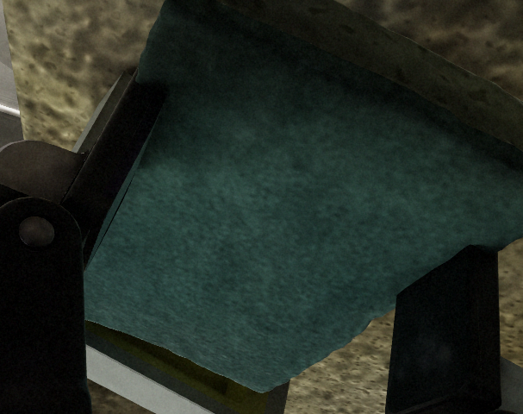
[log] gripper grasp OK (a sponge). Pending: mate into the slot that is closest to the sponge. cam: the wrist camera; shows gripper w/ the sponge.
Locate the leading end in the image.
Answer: [169, 326]
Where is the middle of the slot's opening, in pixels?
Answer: [164, 324]
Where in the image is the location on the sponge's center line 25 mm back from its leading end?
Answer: [196, 294]
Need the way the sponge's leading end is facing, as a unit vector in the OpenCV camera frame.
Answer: [-0.33, 0.52, 0.78]
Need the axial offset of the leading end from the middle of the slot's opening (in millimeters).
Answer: 8.3
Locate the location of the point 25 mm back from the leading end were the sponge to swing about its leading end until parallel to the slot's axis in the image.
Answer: [214, 304]
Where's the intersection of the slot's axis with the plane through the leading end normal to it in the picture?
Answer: [177, 317]
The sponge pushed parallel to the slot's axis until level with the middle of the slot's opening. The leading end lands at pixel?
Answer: [157, 333]
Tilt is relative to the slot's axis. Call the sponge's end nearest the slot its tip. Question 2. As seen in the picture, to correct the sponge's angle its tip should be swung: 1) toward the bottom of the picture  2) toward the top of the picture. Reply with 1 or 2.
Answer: 2
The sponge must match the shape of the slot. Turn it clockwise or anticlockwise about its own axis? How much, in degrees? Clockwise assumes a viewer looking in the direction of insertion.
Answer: 1 deg clockwise
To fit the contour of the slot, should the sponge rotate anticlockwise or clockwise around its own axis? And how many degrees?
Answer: 1 deg clockwise
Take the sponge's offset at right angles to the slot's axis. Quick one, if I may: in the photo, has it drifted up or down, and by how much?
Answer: Down, 1.5 mm
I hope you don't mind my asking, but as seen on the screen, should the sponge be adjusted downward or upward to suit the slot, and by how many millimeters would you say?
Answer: Upward, 1.5 mm
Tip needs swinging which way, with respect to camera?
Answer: Toward the camera.
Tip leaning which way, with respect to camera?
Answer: Away from the camera.
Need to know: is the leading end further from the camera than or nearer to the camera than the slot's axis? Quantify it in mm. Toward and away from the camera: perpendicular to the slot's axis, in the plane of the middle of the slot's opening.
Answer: 4.0 mm nearer
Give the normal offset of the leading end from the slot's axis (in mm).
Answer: 4.3
